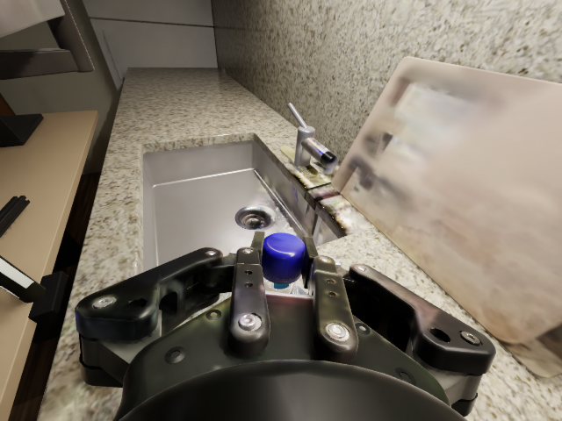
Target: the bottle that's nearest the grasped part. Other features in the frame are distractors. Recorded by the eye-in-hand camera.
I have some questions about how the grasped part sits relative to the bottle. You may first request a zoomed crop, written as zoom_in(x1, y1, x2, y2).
zoom_in(230, 220, 330, 320)
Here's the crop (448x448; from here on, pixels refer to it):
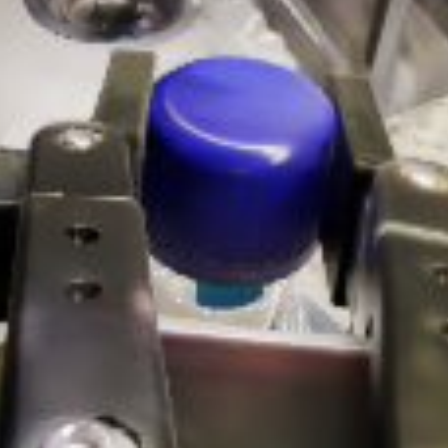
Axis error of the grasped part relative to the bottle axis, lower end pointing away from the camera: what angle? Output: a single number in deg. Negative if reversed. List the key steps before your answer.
If it were straight, the grasped part would be seen about 34° from end-on
It's seen about 49° from end-on
Its back end leans 49 - 34 = 15° farther from the camera, so its lower end points closer to the camera
Answer: -15
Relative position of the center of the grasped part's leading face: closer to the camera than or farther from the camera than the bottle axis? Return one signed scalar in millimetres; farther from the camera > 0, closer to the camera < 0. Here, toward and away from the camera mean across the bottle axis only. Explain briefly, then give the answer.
Lower end at (228, 219), bottle at (220, 248)
Gap along the axis ≈ 6.0 mm
Pushed straight on, it lands at (225, 239)
Its miss has a component of 9.3 px farther from the camera
Scale that way ≈ 5.32 px/mm
Offset = 9.3 / 5.32 = 1.7 mm
Answer: +1.7
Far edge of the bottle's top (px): (228, 184)
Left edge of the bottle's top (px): (144, 238)
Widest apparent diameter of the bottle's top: 153 px
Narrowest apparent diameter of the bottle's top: 134 px
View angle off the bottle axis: 32 degrees
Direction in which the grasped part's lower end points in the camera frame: [-0.09, 0.90, 0.43]
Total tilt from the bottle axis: 16 degrees
